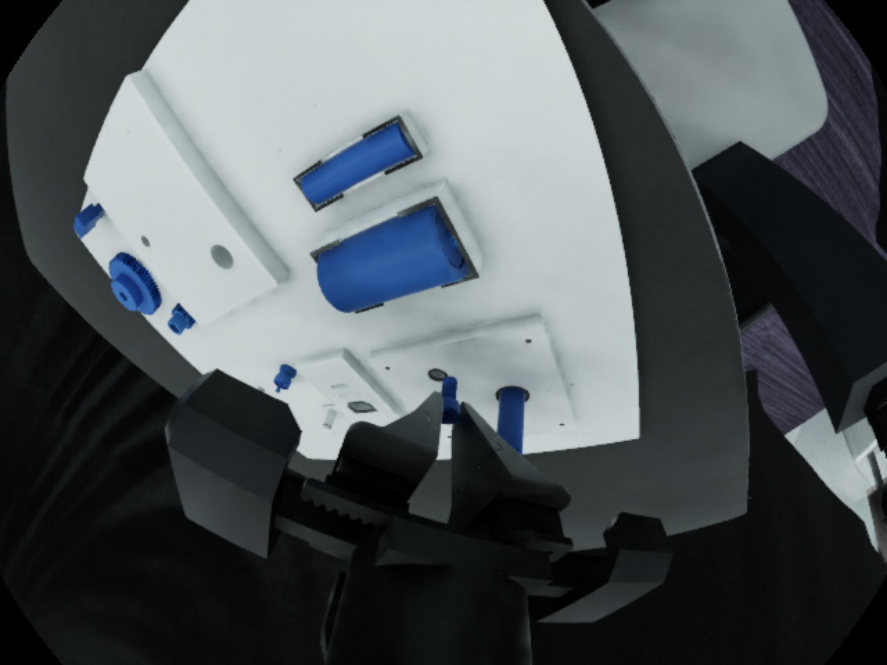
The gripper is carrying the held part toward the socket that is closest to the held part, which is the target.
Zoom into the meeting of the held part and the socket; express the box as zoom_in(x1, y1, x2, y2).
zoom_in(390, 300, 530, 440)
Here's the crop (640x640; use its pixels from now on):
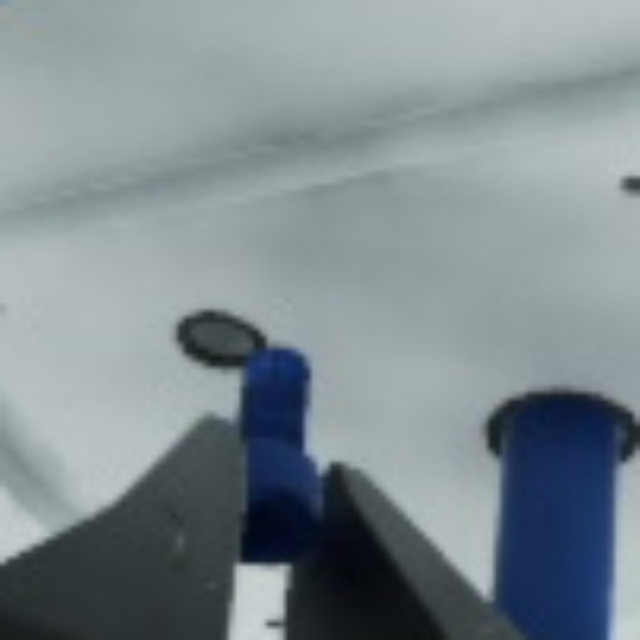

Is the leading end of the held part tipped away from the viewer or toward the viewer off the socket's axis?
Away

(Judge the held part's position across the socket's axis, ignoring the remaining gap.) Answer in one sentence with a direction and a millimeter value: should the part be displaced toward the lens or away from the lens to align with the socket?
It should be displaced 12 mm away from the lens.

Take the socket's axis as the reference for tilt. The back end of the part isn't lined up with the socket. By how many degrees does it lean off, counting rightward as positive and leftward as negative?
+3°

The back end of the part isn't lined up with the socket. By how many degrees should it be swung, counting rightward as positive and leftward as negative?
-3°

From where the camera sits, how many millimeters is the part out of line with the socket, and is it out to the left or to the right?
8 mm, to the right

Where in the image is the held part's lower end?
[277, 371]

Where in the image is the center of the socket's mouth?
[221, 341]

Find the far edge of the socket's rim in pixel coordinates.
[217, 360]

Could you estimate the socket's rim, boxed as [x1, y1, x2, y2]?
[188, 321, 253, 361]

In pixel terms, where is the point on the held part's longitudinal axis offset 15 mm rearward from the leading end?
[269, 448]

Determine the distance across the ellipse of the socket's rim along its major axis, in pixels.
65

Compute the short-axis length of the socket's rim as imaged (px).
38

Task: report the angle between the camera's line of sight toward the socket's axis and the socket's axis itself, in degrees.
54

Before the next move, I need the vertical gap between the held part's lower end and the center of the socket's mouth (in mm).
11

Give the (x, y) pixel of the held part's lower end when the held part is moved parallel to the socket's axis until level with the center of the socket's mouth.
[290, 302]

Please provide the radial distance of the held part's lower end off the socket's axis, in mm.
14
